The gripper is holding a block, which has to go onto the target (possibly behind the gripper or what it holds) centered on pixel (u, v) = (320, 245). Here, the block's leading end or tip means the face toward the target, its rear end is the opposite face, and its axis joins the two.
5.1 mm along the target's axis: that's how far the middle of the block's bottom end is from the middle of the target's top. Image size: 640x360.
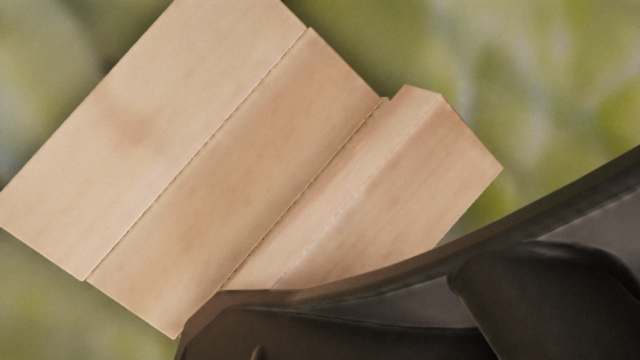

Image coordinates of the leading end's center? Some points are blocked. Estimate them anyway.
(329, 239)

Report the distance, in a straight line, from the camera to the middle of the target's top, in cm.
12.2 cm

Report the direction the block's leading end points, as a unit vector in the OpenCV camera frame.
[-0.33, -0.30, 0.89]

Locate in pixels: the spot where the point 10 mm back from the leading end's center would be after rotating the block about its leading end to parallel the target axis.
(341, 252)

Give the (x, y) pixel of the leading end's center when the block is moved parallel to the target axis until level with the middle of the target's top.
(323, 233)

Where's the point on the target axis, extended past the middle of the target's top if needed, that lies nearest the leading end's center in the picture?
(326, 252)

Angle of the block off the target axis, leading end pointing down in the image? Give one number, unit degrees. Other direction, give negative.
-9

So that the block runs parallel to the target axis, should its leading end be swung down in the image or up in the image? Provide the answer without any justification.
down

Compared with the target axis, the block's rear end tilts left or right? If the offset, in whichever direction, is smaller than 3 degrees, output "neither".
right

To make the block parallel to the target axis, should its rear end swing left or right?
left

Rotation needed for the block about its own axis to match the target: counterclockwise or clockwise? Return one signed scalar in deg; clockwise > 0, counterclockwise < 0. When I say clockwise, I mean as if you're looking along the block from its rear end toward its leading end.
1

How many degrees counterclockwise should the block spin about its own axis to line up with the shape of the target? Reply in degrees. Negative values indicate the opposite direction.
-1

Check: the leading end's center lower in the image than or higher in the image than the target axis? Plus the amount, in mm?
higher, 3.0 mm

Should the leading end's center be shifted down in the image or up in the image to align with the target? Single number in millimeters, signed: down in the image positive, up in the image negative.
3.0
